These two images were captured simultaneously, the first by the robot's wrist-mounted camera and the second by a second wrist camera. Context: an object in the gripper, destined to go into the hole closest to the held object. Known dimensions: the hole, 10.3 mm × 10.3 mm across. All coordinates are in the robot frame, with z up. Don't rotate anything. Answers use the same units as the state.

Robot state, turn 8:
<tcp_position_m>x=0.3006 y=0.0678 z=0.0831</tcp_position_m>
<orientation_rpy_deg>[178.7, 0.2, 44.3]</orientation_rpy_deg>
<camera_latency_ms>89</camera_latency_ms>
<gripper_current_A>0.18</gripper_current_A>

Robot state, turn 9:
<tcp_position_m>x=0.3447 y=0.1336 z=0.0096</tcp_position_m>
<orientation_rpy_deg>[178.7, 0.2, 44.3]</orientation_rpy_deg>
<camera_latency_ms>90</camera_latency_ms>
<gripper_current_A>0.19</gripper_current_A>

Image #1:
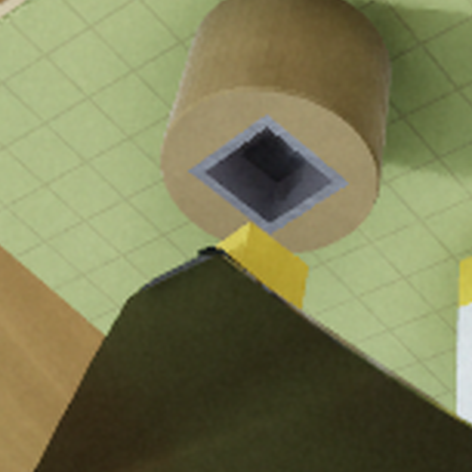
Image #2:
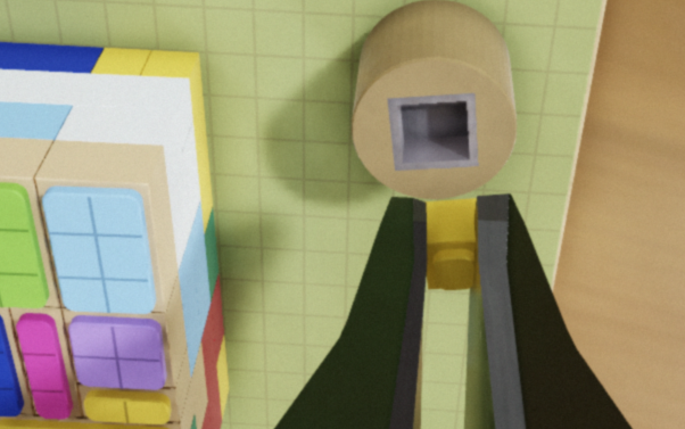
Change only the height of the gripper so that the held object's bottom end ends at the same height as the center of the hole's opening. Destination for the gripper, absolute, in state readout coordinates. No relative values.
x=0.3447 y=0.1336 z=-0.0079

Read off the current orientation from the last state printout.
[178.7, 0.2, 44.3]

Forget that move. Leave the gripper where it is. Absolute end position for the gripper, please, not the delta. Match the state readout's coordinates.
x=0.3447 y=0.1336 z=0.0096

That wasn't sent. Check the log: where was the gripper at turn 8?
x=0.3006 y=0.0678 z=0.0831
